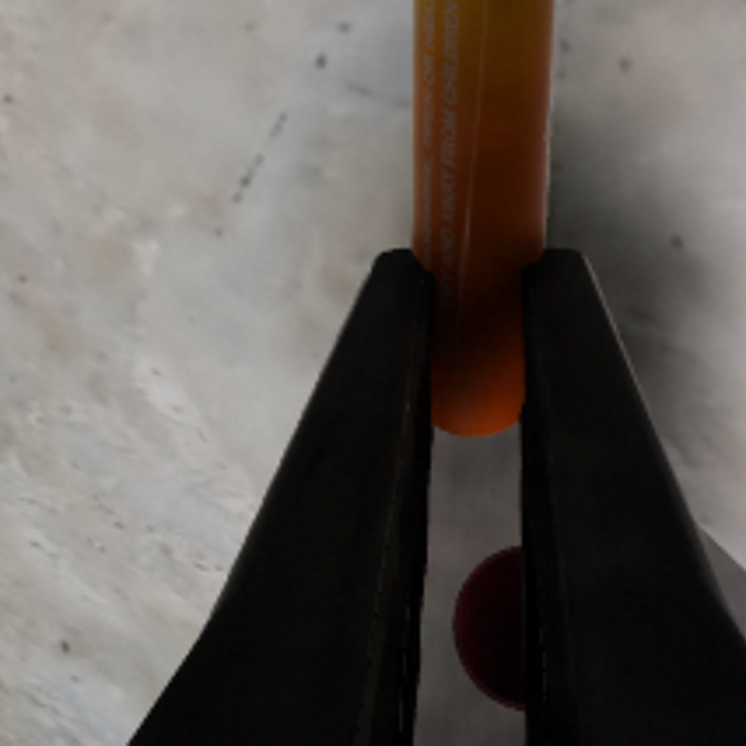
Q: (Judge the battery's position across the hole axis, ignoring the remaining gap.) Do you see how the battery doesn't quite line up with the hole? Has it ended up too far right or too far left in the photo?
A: It's ended up too far left.
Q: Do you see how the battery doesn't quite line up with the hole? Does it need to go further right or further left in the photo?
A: It needs to go further right.
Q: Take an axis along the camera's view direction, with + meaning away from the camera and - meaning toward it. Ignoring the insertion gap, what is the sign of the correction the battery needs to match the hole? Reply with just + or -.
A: -
